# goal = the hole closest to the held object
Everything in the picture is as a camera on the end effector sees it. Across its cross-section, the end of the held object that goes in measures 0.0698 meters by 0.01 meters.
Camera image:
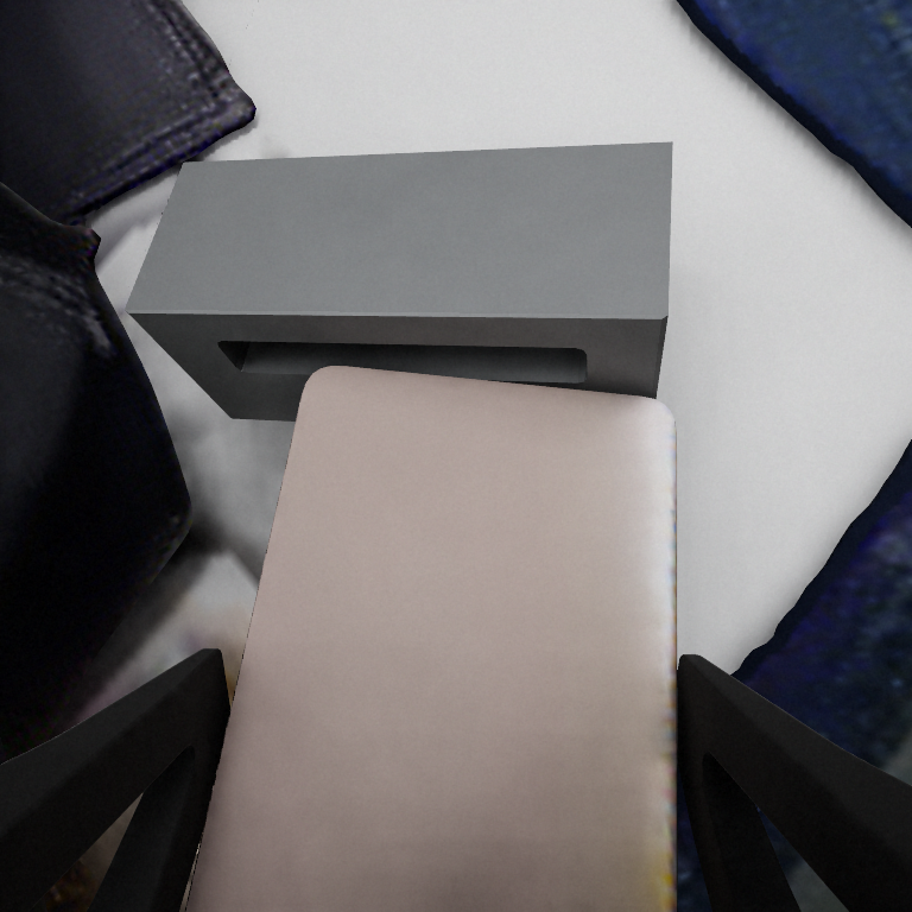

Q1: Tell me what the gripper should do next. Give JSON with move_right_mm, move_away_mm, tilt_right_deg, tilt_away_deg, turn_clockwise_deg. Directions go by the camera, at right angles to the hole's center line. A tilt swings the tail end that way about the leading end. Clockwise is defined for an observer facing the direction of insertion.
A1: {"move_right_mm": -18.6, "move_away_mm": -1.6, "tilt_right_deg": -1, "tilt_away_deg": -1, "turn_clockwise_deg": -10}
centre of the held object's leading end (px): [490, 389]
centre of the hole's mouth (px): [396, 361]
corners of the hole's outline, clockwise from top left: [213, 340], [586, 348], [587, 383], [240, 372]
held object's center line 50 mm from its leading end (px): [459, 654]
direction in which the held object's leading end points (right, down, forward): [0.12, -0.92, 0.38]
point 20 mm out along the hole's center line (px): [377, 456]
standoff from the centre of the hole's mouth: 1 mm
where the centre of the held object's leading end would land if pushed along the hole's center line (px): [491, 382]
